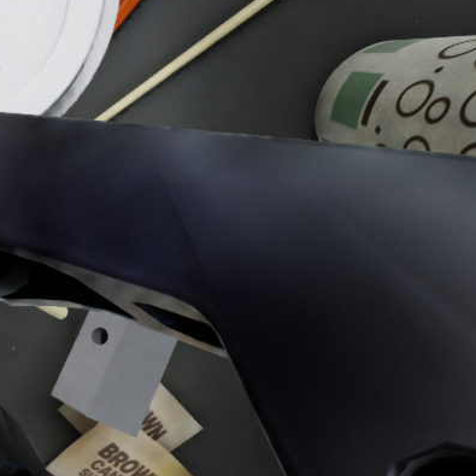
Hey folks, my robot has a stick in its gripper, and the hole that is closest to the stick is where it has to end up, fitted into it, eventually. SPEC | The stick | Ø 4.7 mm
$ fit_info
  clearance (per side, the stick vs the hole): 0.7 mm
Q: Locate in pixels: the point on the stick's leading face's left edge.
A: (55, 313)
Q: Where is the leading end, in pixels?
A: (62, 312)
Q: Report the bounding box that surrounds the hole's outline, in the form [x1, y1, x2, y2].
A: [91, 327, 108, 345]
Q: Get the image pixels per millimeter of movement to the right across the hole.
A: 2.7
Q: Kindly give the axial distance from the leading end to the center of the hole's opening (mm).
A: 21
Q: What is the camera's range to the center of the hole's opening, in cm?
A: 21.8 cm
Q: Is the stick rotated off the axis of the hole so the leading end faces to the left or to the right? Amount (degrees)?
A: Hard to tell from this view: somewhere between 15° left and 29° right. A closer look or another angle would help.
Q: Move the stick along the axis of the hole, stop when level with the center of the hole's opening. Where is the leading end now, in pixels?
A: (87, 329)
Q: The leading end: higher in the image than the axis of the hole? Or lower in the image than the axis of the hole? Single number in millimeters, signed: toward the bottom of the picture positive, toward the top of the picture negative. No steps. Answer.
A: -3
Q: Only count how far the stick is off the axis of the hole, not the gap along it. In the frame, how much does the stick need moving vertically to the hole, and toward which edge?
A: 3 mm, toward the bottom edge
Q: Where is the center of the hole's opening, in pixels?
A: (99, 336)
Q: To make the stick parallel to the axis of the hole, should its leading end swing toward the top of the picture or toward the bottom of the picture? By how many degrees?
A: Unclear from this view: somewhere between 2° up and 42° down. A closer look or another angle would help.
